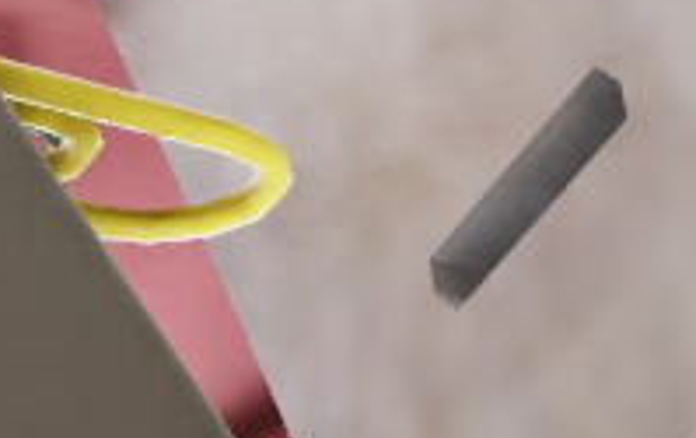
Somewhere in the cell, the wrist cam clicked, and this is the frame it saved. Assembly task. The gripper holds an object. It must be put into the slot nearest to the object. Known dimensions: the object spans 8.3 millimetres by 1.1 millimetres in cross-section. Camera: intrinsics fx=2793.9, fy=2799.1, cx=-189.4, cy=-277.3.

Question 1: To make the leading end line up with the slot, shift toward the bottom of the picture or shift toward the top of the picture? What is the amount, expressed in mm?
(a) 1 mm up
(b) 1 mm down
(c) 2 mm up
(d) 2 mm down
c
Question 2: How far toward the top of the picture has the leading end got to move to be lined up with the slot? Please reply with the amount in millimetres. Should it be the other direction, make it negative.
+2
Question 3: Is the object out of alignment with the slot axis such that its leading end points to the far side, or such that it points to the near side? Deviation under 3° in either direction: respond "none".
none
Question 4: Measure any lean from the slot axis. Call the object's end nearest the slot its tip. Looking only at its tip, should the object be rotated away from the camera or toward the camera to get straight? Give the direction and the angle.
Away from the camera, 2°
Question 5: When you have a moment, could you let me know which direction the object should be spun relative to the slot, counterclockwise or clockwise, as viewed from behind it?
Counterclockwise
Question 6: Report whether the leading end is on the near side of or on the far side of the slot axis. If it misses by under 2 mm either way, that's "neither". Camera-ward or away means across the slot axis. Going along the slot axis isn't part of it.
Far side
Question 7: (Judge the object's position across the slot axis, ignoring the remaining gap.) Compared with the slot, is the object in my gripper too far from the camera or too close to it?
It's too far from the camera.
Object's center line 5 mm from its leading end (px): (136, 174)
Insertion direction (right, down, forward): [0.85, 0.26, 0.46]
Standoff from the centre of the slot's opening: 4 mm
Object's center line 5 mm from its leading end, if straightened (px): (138, 177)
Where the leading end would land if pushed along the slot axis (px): (368, 230)
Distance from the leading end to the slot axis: 7 mm
